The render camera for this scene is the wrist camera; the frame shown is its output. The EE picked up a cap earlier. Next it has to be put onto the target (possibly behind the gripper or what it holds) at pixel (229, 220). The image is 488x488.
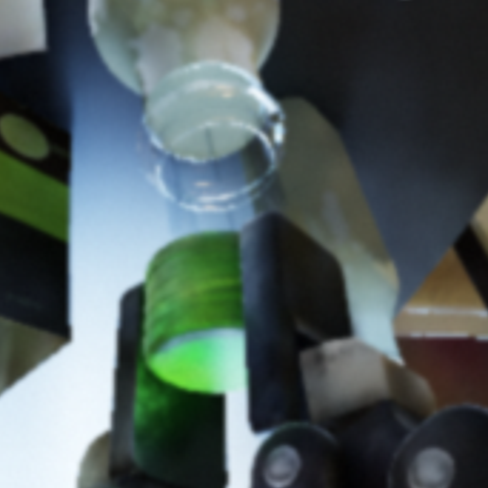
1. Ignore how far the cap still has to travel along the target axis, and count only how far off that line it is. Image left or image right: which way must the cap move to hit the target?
Image right

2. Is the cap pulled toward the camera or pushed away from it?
pushed

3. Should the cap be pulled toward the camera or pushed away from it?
pulled

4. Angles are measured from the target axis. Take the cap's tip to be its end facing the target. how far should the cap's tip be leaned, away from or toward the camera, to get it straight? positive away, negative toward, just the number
+3°

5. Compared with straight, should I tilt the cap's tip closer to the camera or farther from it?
Farther from the camera.

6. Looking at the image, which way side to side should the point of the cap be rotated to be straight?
Left
